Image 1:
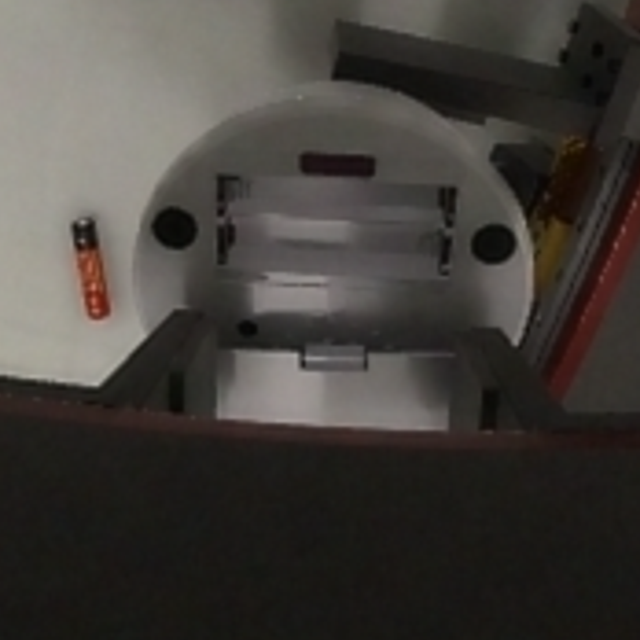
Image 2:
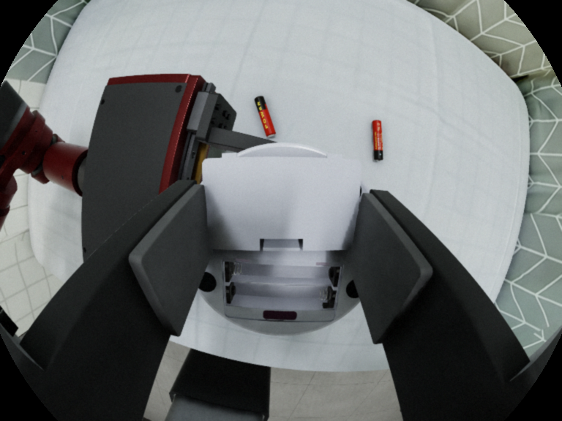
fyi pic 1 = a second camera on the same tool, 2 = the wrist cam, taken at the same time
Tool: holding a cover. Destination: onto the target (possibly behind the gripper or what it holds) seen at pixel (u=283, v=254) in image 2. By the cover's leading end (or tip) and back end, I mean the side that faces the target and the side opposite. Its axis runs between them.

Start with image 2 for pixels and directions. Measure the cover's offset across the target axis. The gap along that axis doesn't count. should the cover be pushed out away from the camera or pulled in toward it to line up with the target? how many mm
pushed out away from the camera, 9 mm
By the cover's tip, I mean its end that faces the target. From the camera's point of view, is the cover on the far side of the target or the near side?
The near side
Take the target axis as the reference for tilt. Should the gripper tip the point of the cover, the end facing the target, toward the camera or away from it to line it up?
Away from it
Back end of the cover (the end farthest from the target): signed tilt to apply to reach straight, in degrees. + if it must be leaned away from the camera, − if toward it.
-6°
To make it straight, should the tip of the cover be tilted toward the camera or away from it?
The tip should be tilted 6° away from the camera.
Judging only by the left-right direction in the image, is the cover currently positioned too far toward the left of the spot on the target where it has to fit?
Yes
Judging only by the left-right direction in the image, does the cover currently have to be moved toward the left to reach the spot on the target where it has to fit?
No
